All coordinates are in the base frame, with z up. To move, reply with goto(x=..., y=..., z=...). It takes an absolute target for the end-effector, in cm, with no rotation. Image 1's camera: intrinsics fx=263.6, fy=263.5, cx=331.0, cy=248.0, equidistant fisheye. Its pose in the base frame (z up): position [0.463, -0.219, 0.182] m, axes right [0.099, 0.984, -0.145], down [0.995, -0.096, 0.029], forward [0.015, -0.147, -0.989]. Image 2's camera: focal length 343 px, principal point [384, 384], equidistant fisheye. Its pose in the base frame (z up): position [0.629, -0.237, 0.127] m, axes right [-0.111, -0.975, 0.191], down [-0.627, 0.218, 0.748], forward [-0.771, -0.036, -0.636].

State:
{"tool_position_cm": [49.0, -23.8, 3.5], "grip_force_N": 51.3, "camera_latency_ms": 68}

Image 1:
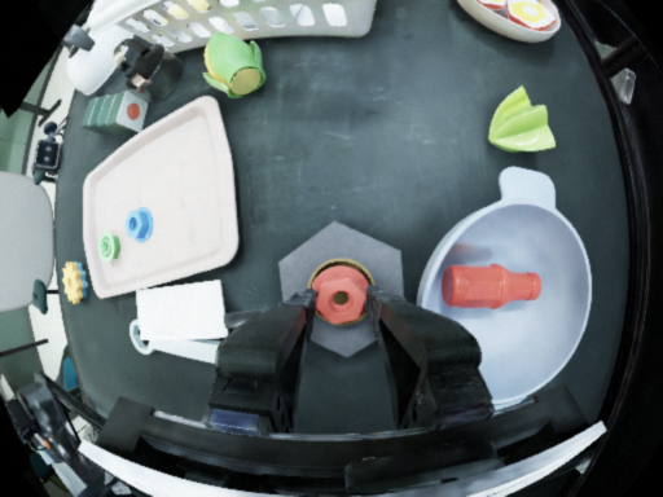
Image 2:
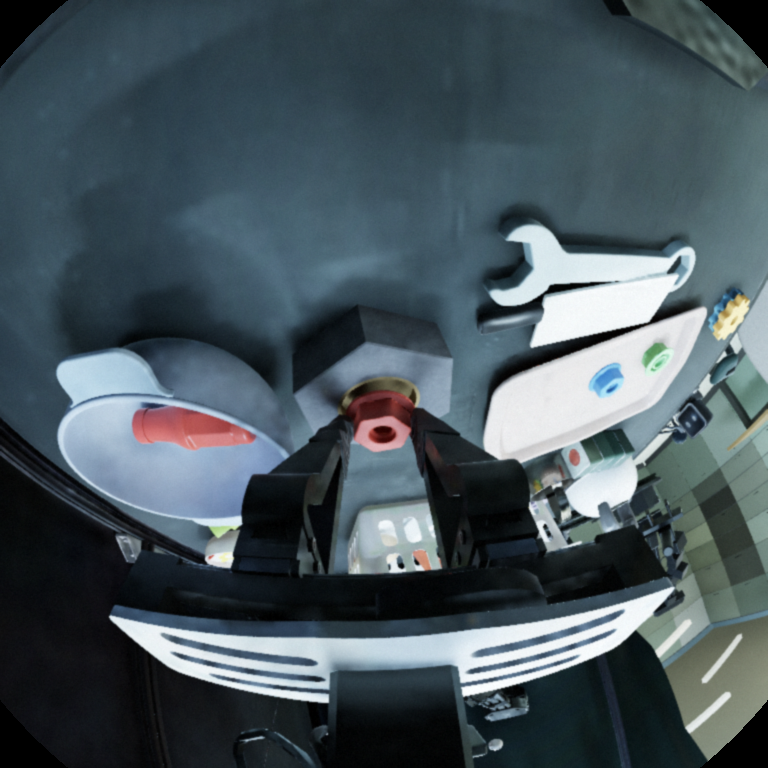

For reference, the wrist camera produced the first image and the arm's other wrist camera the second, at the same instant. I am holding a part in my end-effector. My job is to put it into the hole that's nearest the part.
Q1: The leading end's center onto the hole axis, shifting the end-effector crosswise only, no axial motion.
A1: goto(x=49.0, y=-23.8, z=3.5)

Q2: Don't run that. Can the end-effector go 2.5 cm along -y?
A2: goto(x=49.0, y=-26.3, z=3.5)

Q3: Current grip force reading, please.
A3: 51.3 N
